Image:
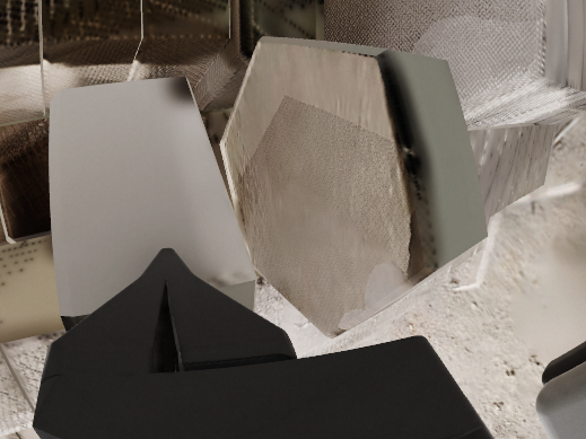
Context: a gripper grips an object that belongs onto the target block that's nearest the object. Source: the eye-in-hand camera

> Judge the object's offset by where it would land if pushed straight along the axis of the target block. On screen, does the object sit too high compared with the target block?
No
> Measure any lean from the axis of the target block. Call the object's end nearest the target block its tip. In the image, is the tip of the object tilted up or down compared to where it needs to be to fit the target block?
down
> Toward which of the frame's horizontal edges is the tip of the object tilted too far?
Toward the bottom edge
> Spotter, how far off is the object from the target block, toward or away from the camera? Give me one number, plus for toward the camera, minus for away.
-27.2 mm
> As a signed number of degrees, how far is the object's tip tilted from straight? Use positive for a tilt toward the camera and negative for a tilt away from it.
+9°
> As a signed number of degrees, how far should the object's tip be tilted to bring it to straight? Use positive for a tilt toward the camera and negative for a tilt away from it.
-9°
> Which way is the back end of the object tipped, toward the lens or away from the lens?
Away from the lens
